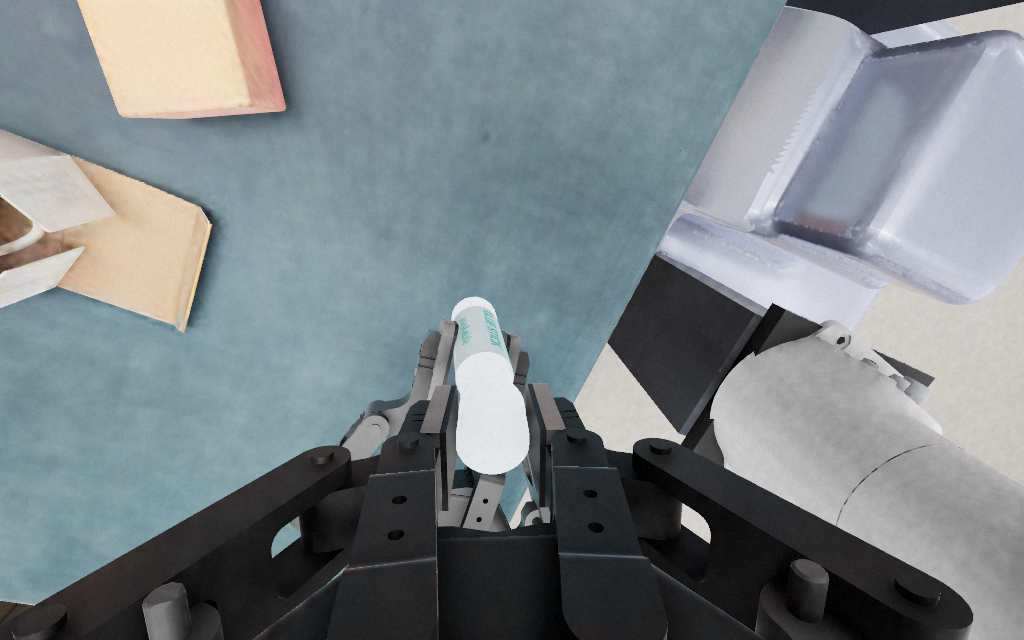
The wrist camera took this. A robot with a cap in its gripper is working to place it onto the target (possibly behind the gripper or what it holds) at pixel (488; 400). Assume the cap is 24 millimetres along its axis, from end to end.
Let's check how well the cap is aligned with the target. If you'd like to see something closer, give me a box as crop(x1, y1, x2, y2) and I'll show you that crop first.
crop(440, 340, 560, 460)
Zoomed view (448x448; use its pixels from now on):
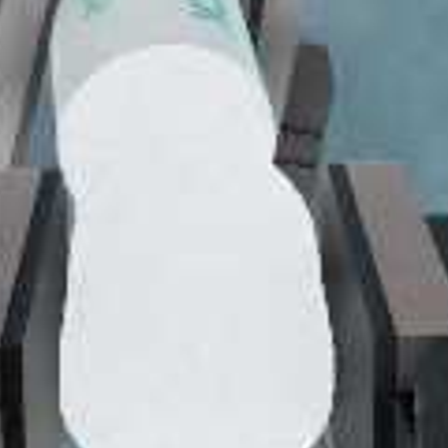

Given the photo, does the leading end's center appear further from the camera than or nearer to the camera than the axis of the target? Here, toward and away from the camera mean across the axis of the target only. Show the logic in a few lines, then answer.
Leading end at (194, 253), target at (182, 227)
Gap along the axis ≈ 1.9 mm
Pushed straight on, it lands at (192, 242)
Its miss has a component of 16.8 px further from the camera
Scale that way ≈ 8.8 px/mm
Offset = 16.8 / 8.8 = 1.9 mm
Answer: Further

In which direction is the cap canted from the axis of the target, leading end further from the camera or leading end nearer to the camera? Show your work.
If it were straight, the cap would be seen about 33° from end-on
It's seen about 27° from end-on
Its back end leans 33 - 27 = 6° nearer to the camera, so its leading end points further from the camera
Answer: Further

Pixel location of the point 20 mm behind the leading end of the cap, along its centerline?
(196, 360)

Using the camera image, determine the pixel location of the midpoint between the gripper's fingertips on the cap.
(195, 301)

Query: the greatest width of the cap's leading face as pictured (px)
244 px

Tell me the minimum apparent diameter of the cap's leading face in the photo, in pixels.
220 px

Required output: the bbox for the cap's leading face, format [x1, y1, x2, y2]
[71, 140, 315, 361]

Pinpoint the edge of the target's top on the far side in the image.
(199, 313)

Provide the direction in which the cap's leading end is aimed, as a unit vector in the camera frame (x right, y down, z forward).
[-0.05, -0.28, 0.96]

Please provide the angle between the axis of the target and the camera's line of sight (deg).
32°
